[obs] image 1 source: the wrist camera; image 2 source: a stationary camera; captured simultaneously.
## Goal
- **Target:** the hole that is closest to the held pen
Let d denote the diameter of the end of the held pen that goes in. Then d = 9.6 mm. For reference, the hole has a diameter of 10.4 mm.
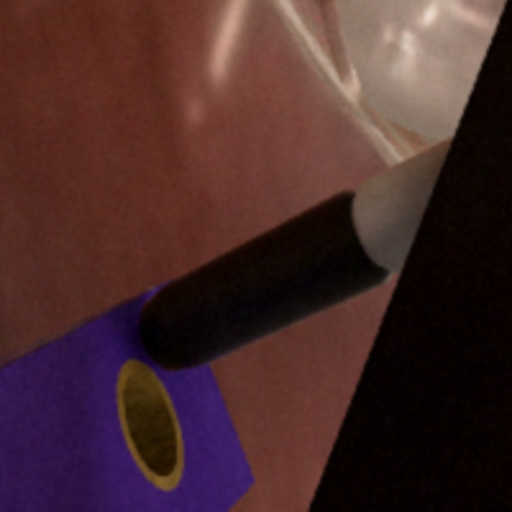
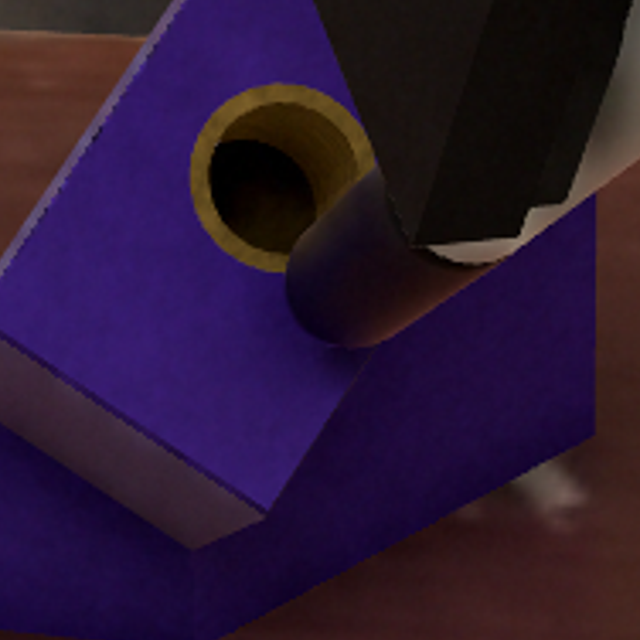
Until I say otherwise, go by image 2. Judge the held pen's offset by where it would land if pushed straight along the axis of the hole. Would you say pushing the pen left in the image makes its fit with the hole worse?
No

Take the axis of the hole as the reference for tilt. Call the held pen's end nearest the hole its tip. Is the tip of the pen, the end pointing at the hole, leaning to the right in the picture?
No

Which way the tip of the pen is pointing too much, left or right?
It points too much to the left.

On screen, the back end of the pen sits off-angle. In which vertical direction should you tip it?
Down

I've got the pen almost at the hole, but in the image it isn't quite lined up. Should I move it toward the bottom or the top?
top

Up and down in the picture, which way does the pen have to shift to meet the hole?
Up

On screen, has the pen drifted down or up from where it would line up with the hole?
Down
